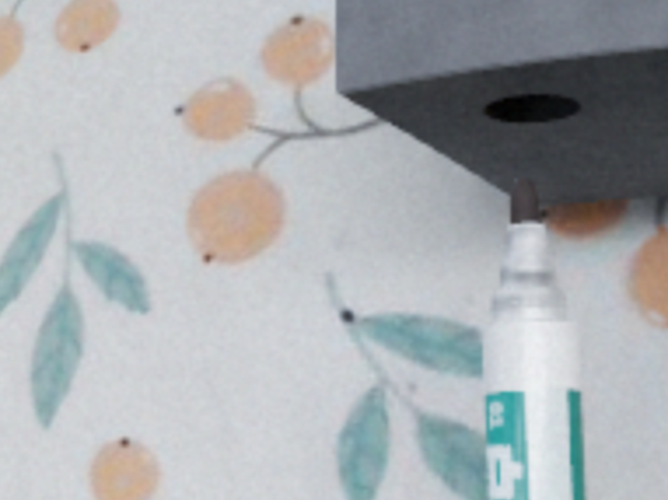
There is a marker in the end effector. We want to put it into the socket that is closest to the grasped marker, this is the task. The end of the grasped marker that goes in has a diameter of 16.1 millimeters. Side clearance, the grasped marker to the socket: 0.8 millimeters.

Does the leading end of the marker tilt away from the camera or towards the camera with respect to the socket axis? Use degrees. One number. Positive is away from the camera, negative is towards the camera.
2

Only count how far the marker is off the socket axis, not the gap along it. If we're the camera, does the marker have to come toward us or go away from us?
away from us

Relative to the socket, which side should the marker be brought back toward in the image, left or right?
Right

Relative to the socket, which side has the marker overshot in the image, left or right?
Left
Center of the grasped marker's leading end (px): [524, 179]
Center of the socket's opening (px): [532, 109]
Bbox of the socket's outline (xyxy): [483, 94, 581, 122]
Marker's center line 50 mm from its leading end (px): [536, 470]
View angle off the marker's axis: 74°
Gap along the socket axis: 16 mm
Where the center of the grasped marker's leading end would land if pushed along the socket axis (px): [520, 90]
